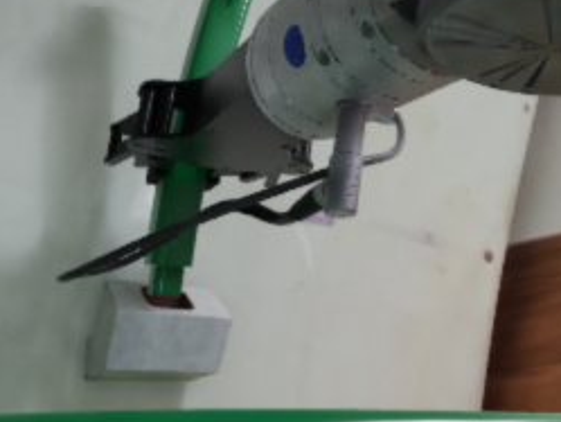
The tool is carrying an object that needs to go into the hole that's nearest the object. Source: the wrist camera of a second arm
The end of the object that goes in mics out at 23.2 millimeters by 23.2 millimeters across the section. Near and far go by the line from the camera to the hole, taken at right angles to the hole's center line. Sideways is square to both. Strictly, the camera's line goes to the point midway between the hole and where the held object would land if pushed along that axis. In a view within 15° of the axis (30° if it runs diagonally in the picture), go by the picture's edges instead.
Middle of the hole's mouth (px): (167, 298)
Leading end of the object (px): (164, 295)
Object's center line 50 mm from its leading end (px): (179, 191)
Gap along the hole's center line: 0.005 m
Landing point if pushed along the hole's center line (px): (161, 305)
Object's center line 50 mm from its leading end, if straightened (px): (193, 196)
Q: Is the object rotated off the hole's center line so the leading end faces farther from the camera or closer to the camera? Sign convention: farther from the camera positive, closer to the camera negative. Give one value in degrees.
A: -18
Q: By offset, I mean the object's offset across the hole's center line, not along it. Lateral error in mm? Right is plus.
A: -2 mm
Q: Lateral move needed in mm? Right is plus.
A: 2 mm
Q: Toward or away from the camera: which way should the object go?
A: Away from the camera
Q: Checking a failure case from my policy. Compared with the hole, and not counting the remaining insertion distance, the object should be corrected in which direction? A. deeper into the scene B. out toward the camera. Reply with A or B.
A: A
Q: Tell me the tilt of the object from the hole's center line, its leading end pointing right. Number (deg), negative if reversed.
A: +9
